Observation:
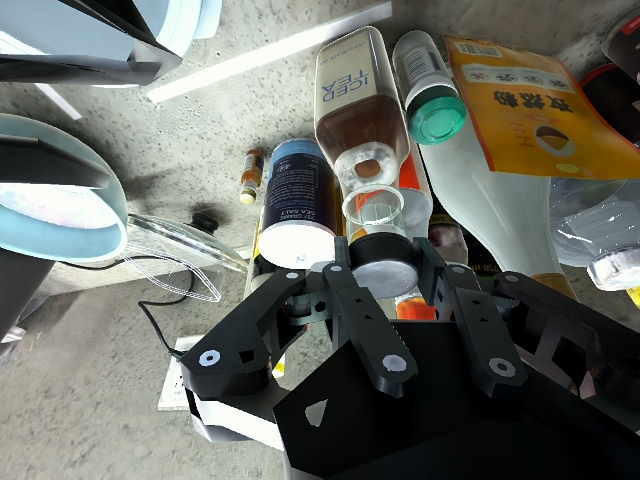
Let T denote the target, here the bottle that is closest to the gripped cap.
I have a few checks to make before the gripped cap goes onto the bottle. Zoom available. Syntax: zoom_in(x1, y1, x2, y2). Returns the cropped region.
zoom_in(320, 180, 440, 300)
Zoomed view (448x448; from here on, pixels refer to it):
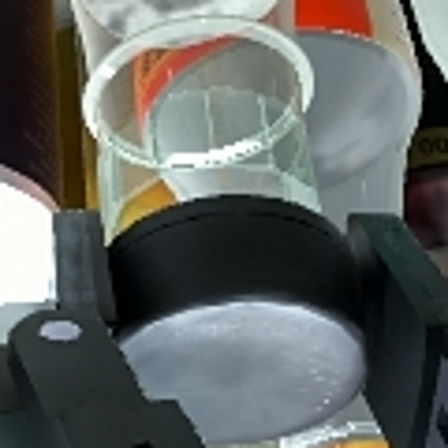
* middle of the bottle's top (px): (211, 228)
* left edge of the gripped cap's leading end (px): (91, 297)
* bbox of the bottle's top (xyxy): [101, 161, 323, 286]
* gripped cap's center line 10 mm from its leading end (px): (228, 334)
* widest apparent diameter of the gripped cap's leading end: 265 px
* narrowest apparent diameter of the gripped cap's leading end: 166 px
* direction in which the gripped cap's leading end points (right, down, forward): [0.03, -0.73, 0.68]
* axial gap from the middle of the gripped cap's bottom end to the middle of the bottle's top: 10.0 mm
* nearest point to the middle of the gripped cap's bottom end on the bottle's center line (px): (218, 282)
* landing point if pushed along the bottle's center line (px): (213, 228)
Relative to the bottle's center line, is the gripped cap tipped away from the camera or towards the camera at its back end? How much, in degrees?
7.9° towards
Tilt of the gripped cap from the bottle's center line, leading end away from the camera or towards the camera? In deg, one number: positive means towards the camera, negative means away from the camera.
-7.9
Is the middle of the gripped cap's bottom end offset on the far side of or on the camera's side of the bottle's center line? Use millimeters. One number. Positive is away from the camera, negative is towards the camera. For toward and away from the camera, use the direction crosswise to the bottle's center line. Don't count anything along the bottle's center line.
-0.1
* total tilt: 7.9°
